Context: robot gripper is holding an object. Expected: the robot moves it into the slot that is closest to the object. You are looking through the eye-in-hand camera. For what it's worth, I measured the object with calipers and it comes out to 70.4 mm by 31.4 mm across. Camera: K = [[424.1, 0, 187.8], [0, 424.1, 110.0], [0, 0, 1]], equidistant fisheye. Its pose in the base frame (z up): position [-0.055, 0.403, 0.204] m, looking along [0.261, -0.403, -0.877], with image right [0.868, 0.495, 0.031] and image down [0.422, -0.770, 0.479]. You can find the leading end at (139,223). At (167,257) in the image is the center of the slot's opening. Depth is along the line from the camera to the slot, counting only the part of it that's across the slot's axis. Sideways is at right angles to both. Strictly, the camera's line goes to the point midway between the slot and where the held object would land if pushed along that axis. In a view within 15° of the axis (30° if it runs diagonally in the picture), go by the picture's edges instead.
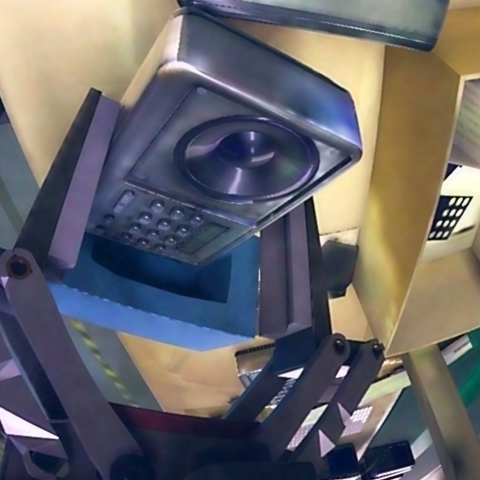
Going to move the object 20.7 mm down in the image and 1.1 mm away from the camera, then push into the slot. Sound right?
Yes. It's already straight, so go ahead.

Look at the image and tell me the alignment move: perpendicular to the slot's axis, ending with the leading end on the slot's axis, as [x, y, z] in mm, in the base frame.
[17.5, -3.8, 10.5]

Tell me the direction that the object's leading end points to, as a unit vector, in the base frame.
[0.03, -0.94, -0.34]

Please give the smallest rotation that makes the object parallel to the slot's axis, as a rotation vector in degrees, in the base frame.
[1, 1, -1]

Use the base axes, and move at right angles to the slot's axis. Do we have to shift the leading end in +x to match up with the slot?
yes
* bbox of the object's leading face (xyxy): [74, 180, 199, 265]
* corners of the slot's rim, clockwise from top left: (104,200), (233,248), (227,308), (87,264)
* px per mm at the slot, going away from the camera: 1.8
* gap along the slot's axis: 1.3 mm
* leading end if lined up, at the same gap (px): (168,256)
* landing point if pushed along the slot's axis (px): (138,224)
